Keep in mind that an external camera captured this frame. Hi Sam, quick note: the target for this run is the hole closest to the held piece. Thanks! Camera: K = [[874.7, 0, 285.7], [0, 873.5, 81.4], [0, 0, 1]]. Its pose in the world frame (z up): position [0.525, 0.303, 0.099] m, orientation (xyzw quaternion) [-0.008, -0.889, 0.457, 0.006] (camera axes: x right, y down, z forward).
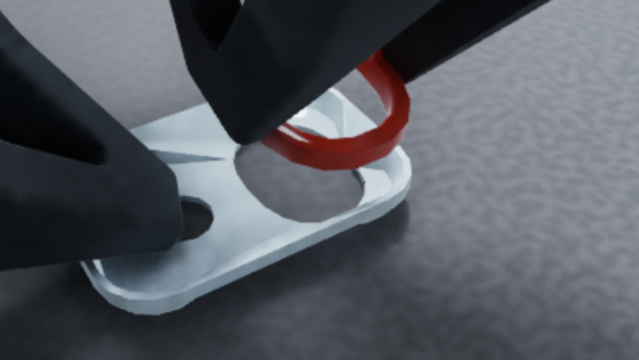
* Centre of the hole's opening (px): [230, 173]
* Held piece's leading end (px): [309, 94]
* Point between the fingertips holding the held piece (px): [298, 78]
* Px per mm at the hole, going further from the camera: 4.2
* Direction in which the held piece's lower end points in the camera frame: [-0.11, 0.73, 0.67]
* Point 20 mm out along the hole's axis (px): [226, 69]
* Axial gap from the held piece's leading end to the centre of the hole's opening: 22.7 mm
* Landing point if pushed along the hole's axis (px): [306, 217]

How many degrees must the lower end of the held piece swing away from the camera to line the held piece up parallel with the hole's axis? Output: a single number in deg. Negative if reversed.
-6.9

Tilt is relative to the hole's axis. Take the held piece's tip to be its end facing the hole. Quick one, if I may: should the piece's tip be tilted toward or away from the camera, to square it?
Toward

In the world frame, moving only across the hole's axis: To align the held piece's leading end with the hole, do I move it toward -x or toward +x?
+x

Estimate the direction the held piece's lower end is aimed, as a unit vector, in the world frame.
[0.10, -0.12, -0.99]

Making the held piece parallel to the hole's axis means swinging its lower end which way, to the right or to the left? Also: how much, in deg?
Right, 5.8°

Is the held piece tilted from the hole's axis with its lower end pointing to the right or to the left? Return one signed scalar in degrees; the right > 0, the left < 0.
-5.8

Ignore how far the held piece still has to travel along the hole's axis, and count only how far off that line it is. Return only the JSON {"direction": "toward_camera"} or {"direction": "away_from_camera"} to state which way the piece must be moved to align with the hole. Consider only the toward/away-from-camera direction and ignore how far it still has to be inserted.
{"direction": "away_from_camera"}

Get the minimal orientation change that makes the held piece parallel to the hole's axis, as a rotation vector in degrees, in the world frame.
[7, 6, 0]
